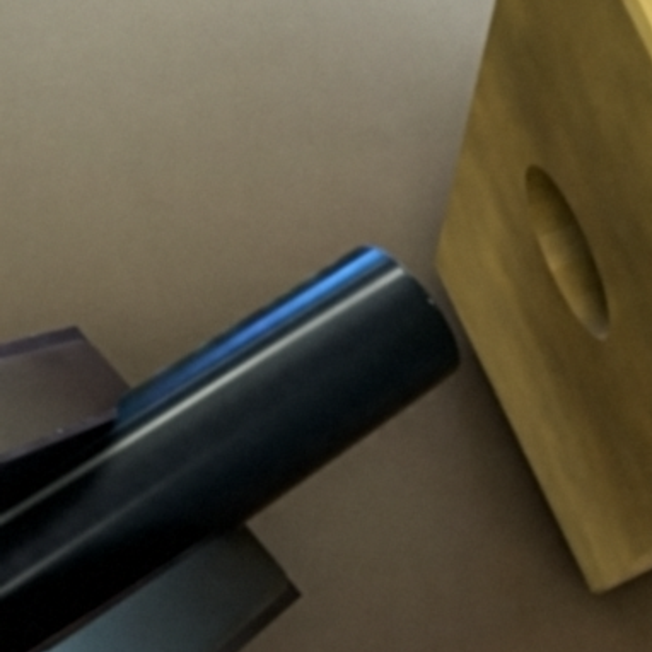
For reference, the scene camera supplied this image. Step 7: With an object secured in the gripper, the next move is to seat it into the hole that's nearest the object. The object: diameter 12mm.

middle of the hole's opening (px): (566, 252)
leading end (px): (409, 309)
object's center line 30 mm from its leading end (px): (33, 560)
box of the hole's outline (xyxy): [525, 164, 609, 338]
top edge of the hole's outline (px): (529, 165)
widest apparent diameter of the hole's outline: 188 px
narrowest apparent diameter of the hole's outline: 45 px
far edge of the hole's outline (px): (546, 260)
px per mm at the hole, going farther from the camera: 3.0
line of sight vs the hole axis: 76.5°

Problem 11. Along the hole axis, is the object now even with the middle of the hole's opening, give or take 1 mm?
no
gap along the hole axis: 13.2 mm
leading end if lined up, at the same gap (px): (405, 312)
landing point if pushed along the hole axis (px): (572, 248)

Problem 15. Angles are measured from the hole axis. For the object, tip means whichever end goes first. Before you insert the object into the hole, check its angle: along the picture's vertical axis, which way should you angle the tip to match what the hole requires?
Down

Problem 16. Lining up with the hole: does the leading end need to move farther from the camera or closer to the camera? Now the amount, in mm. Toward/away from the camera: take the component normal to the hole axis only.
farther, 2.3 mm

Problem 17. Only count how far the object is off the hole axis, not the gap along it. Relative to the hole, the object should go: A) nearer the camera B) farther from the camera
B

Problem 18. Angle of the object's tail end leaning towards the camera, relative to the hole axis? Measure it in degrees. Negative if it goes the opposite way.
10.3
